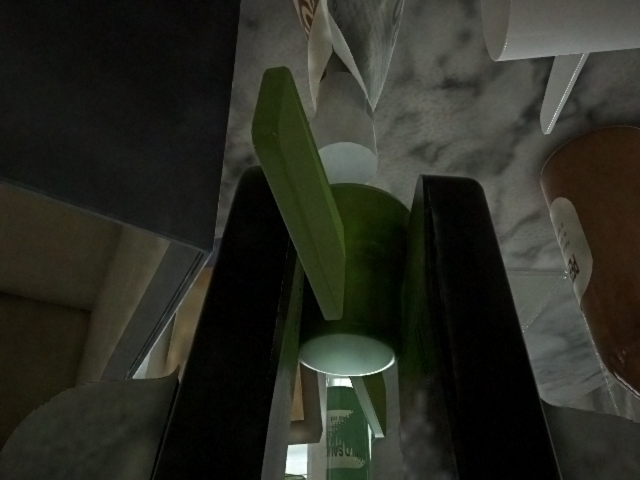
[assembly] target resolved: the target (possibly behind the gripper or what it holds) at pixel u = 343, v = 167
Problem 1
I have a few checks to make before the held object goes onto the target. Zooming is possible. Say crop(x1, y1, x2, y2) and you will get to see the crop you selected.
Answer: crop(190, 100, 490, 400)
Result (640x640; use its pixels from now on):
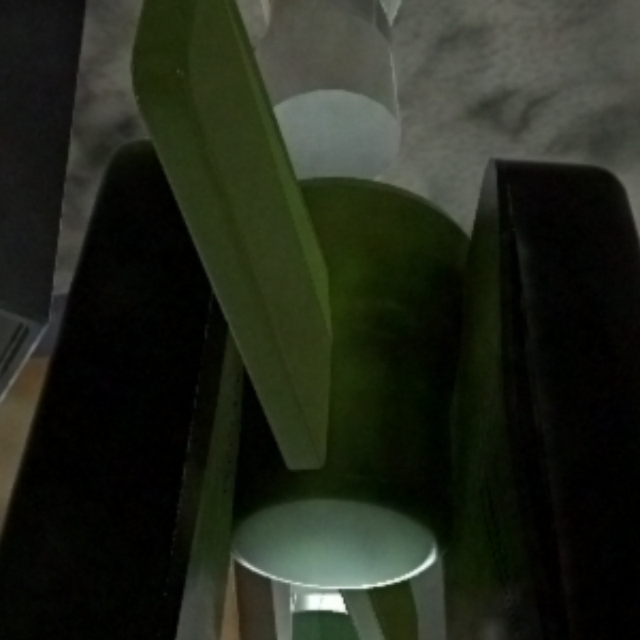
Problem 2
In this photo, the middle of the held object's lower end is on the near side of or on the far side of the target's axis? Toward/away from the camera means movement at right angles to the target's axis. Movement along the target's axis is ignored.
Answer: far side
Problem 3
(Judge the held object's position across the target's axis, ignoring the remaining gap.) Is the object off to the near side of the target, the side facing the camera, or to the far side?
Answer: far
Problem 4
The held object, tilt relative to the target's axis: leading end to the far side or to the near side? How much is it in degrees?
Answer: 2° to the far side
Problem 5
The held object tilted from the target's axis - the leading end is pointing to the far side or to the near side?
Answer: far side
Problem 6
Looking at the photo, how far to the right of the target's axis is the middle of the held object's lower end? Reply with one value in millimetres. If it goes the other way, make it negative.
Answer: 0.4
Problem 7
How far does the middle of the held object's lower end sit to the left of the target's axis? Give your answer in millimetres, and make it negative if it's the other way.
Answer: -0.4
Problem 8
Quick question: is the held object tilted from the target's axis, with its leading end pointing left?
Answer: no
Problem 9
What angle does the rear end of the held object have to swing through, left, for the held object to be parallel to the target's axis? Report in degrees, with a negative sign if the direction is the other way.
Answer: -4
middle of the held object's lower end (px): (339, 252)
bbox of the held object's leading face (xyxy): [206, 158, 474, 331]
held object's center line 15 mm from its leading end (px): (330, 457)
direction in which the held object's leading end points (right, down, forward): [0.06, -0.79, 0.61]
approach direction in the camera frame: [-0.01, -0.81, 0.58]
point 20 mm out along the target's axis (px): (338, 406)
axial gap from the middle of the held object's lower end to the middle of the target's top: 7.4 mm
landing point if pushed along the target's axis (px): (334, 164)
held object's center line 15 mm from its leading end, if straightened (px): (349, 462)
